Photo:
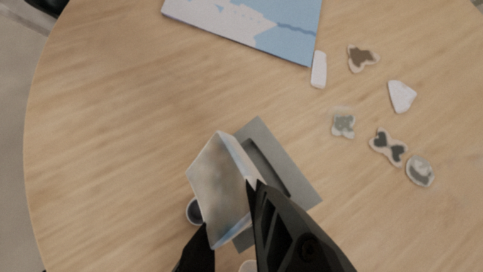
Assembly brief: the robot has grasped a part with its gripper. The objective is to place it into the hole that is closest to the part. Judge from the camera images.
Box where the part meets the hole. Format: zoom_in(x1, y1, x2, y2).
zoom_in(180, 92, 360, 272)
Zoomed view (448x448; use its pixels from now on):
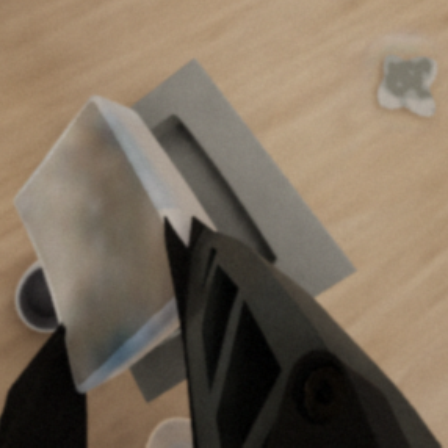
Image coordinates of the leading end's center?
(130, 231)
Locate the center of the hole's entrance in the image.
(167, 223)
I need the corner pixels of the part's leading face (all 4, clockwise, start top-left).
(137, 106), (249, 274), (122, 372), (47, 201)
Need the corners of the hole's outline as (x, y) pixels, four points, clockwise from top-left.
(70, 190), (176, 109), (284, 264), (156, 348)
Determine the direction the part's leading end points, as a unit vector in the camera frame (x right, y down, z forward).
[0.57, 0.21, 0.80]
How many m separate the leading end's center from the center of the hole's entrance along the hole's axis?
0.0235 m
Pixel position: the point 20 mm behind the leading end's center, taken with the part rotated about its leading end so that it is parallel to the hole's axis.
(102, 236)
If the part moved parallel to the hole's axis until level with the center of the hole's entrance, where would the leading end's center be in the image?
(154, 226)
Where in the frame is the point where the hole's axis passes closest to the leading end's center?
(144, 227)
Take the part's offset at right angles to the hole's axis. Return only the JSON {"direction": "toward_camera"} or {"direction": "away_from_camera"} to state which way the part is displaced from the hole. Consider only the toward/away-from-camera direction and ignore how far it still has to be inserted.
{"direction": "away_from_camera"}
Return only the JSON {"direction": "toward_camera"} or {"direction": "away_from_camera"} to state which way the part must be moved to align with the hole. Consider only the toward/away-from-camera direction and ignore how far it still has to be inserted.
{"direction": "toward_camera"}
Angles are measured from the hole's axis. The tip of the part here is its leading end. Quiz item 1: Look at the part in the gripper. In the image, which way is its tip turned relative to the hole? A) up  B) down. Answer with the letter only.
B
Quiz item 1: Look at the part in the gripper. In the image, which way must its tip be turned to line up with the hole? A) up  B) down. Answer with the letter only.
A
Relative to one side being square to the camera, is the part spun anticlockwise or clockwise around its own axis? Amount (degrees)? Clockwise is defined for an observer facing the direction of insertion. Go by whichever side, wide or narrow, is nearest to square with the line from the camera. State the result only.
Anticlockwise, 34°
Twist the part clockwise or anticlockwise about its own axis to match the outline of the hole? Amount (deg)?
Clockwise, 3°
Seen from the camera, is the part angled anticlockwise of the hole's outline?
Yes
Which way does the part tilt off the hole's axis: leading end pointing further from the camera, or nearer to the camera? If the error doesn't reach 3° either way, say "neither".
Nearer
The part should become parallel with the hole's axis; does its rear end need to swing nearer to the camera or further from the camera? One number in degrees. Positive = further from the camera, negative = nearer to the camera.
-15
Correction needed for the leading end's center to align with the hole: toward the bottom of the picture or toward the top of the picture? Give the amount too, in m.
Up, 0.0003 m
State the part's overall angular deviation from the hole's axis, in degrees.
16°
